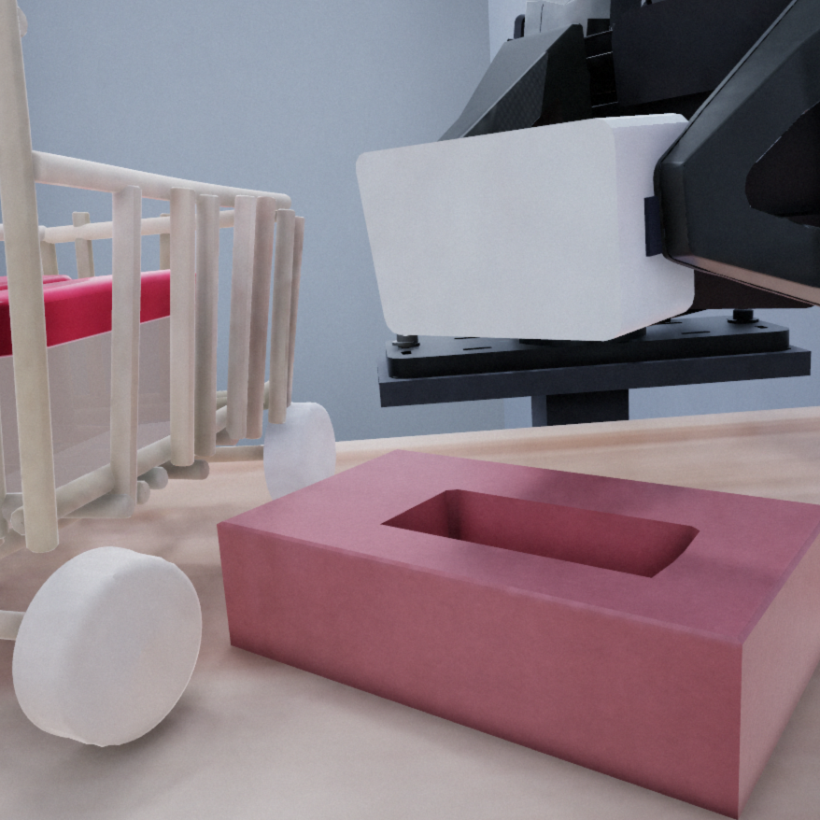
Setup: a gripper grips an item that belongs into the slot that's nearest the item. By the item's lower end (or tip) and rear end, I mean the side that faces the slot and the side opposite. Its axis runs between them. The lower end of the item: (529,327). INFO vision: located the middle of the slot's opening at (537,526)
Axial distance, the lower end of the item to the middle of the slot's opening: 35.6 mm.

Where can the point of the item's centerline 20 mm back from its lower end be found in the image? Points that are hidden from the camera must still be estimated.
(521,206)
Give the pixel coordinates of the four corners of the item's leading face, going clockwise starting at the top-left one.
(388,334), (469,311), (690,319), (613,349)
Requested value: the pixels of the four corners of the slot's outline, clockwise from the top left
(379,524), (450,488), (707,528), (656,578)
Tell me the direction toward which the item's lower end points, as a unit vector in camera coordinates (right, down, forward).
[0.11, 0.96, 0.26]
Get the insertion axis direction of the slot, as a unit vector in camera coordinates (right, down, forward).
[0.06, 0.97, 0.22]
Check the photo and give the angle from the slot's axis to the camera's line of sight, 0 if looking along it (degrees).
70
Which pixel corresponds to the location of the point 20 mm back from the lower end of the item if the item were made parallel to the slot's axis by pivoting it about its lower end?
(526,206)
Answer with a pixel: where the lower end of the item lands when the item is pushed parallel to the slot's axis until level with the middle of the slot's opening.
(536,525)
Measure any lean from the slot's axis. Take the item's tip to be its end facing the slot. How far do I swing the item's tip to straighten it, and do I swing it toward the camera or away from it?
3°, toward the camera
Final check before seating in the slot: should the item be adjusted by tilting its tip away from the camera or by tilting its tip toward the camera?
It should be adjusted by tilting its tip 3° toward the camera.
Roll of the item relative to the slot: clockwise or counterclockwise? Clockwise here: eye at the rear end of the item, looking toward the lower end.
Clockwise
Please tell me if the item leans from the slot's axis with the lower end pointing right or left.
Right
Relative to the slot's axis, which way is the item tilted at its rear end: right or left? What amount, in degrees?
2° left
